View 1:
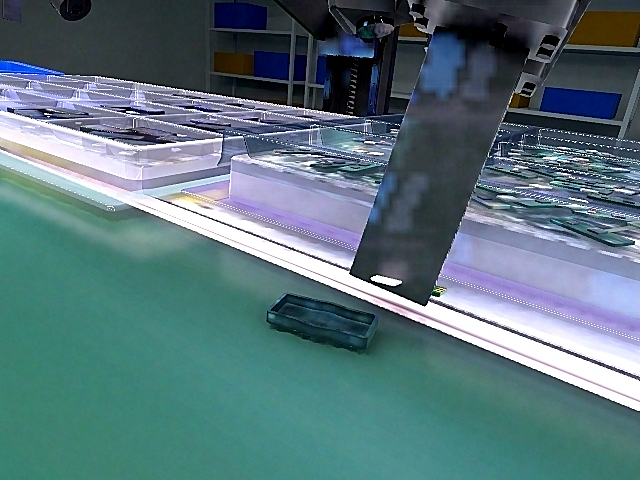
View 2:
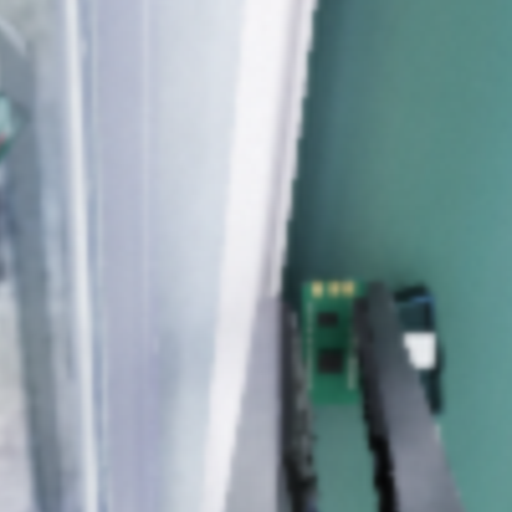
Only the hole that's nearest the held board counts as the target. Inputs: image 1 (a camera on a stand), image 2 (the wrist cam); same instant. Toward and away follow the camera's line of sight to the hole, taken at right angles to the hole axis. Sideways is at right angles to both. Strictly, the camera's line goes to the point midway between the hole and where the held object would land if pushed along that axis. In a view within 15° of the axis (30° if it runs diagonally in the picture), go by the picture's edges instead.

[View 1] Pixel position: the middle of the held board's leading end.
[399, 283]
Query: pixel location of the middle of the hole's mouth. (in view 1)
[323, 313]
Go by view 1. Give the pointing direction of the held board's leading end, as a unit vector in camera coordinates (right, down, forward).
[-0.17, 0.98, 0.14]
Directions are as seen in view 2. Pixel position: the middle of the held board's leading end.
[331, 342]
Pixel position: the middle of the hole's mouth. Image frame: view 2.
[404, 367]
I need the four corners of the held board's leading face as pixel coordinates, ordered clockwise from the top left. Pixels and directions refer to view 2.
[302, 279], [365, 278], [358, 399], [300, 401]
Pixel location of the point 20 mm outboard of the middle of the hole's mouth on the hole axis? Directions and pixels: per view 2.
[442, 434]
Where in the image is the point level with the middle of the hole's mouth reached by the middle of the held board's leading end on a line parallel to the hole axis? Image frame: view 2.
[316, 313]
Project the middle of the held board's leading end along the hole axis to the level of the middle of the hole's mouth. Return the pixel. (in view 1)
[395, 307]
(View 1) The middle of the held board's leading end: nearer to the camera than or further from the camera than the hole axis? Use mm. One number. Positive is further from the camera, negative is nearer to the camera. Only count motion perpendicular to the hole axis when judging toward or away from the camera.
11.0
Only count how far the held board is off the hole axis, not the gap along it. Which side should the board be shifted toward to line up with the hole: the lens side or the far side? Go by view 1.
the lens side
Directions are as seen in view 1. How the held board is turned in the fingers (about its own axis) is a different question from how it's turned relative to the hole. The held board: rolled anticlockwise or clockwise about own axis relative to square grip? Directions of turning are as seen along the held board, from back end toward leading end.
Clockwise
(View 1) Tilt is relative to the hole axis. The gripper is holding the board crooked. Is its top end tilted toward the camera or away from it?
away
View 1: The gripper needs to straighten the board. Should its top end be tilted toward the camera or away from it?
toward
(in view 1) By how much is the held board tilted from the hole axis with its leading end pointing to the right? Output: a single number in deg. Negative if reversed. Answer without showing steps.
-3
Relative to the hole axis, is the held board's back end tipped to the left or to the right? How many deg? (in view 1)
Right, 3 degrees
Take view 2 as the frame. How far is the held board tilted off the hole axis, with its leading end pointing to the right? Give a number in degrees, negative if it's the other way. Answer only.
13
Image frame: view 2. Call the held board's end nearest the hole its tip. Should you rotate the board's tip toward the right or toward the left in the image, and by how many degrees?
Toward the left, 13°
